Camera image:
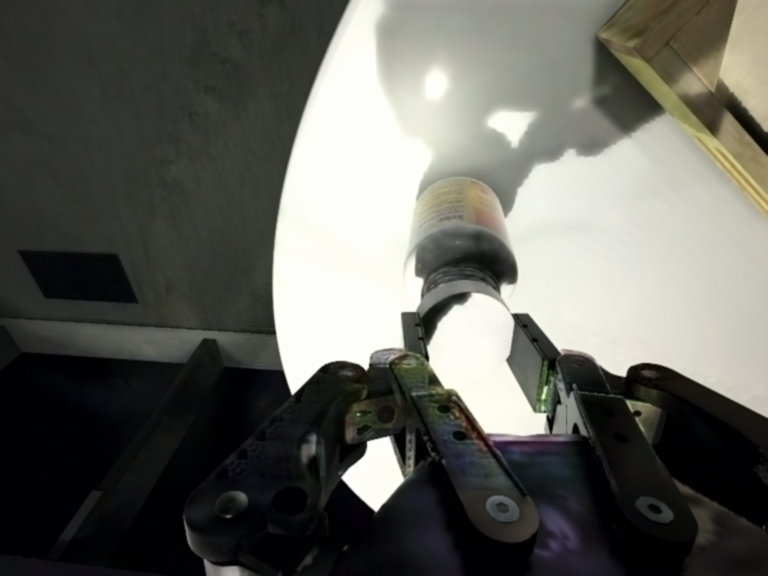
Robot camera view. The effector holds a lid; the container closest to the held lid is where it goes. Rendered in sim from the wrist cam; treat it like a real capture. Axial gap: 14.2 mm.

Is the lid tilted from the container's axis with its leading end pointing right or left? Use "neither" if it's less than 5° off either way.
left
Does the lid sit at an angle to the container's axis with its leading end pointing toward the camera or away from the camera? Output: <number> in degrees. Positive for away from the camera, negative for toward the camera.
12
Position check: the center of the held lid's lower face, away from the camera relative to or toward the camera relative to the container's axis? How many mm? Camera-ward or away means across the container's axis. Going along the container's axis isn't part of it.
toward, 4.8 mm
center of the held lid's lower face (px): (460, 324)
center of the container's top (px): (460, 312)
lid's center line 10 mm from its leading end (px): (465, 336)
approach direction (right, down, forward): [0.12, -0.58, 0.80]
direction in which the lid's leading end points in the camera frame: [-0.01, -0.39, 0.92]
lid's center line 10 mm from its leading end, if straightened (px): (461, 341)
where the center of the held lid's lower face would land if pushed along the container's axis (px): (459, 303)
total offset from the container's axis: 4.8 mm
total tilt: 15°
